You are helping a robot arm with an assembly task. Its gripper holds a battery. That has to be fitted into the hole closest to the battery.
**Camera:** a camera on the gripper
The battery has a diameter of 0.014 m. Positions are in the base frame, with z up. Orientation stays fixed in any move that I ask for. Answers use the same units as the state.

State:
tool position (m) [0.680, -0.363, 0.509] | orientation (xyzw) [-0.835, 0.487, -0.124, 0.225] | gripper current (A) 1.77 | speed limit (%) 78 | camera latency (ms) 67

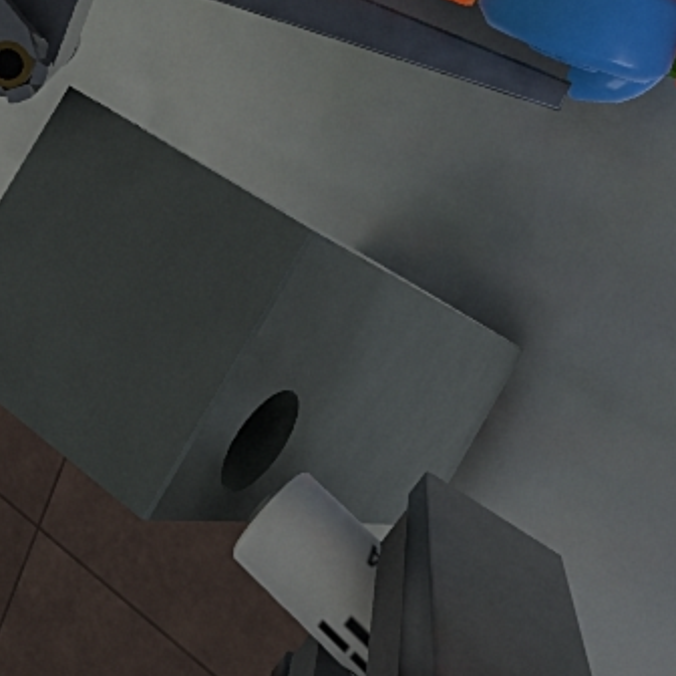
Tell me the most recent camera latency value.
67 ms
